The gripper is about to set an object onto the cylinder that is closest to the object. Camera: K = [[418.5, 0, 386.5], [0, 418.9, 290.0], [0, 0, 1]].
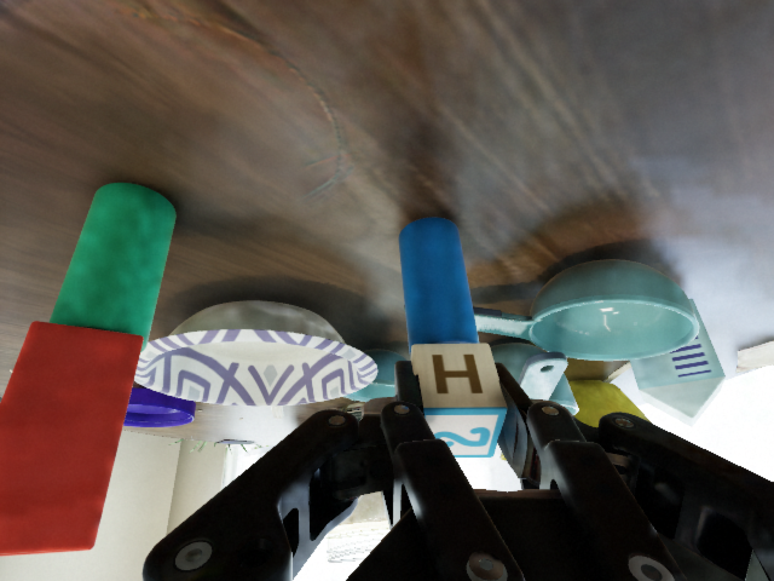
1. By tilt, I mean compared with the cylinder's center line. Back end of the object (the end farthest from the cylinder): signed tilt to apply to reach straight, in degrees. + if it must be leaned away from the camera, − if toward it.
23°
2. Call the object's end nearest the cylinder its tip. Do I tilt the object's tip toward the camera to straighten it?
Yes.
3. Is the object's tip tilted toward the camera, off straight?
No.
